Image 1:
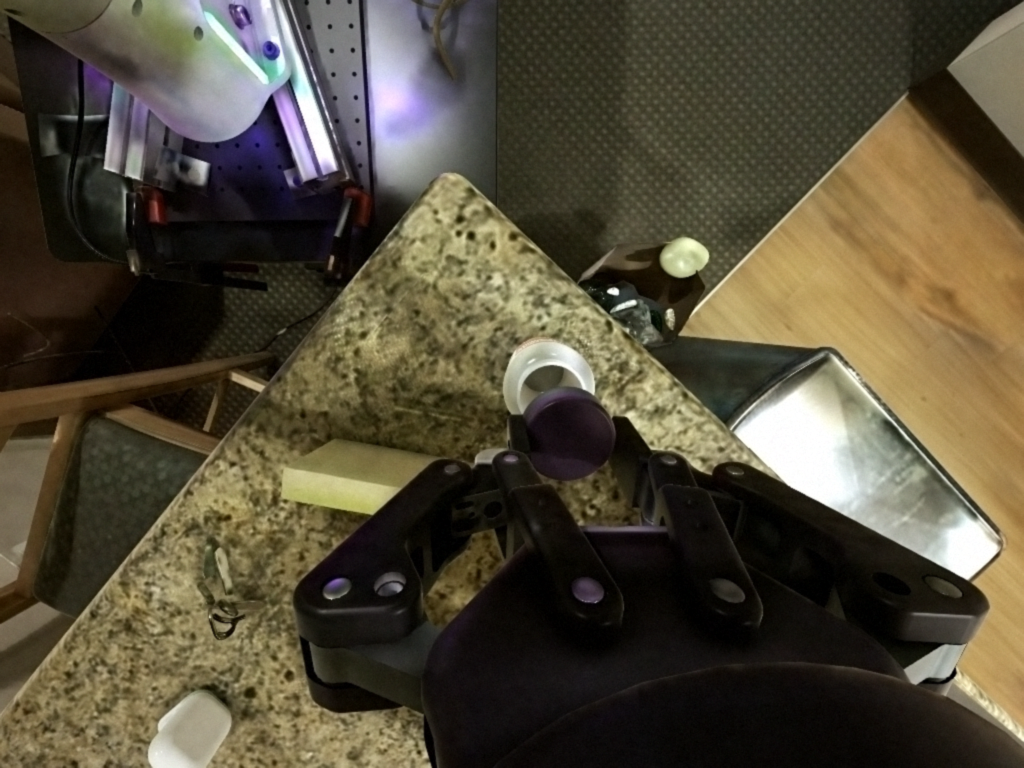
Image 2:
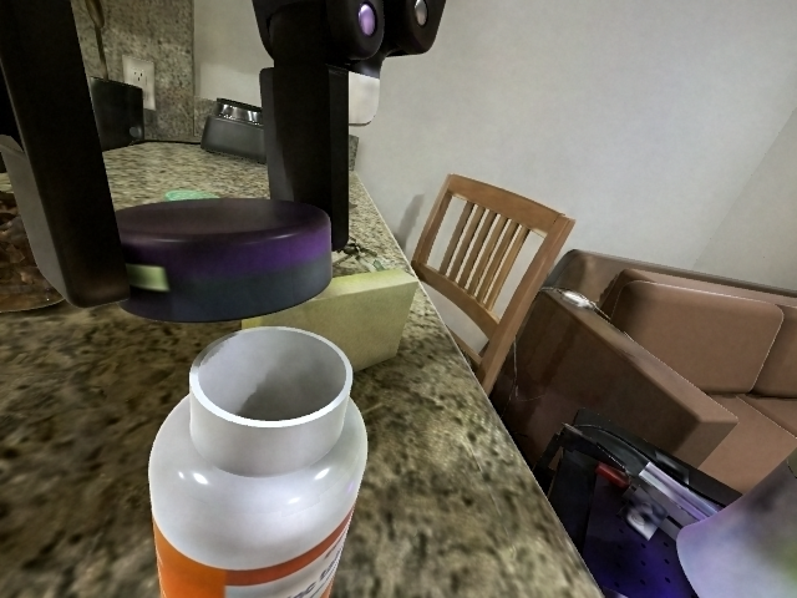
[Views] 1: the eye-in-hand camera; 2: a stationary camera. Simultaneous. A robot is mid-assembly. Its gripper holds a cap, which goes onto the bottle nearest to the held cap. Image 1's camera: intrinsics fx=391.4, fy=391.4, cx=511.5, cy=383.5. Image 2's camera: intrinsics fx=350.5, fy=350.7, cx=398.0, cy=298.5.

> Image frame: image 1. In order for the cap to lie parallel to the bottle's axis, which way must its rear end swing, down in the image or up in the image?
Up
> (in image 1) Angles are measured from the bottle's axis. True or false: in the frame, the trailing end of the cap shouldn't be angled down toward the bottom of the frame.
True
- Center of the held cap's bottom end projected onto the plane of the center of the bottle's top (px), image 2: (232, 351)
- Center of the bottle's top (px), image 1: (551, 396)
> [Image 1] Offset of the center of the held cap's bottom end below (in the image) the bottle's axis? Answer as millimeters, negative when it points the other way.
+10.5
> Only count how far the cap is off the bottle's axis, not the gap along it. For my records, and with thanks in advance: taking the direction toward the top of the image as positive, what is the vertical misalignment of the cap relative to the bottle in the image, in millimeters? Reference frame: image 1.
-10.5 mm
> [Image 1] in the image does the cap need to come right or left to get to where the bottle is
left
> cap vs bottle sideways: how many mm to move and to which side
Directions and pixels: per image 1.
4.3 mm, left
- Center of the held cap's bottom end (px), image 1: (563, 427)
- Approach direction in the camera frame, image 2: [-0.23, 0.87, 0.43]
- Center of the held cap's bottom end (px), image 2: (235, 279)
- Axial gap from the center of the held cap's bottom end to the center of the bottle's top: 18.2 mm
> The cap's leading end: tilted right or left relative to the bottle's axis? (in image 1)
Left
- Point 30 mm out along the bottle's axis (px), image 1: (556, 410)
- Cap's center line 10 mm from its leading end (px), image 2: (227, 231)
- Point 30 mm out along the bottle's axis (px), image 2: (291, 241)
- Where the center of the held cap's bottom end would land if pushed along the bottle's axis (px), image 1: (560, 417)
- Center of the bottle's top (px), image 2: (277, 367)
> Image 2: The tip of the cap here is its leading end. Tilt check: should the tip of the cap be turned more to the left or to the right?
left
